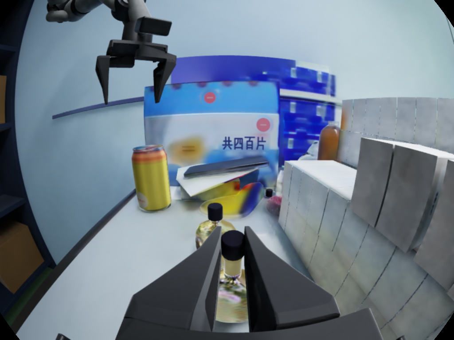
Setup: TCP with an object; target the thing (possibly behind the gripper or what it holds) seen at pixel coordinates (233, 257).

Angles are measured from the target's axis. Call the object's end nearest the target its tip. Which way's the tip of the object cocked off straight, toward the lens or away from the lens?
Away
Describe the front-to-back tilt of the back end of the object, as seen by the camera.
Leaning toward the camera
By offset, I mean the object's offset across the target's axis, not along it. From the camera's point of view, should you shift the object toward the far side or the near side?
The near side
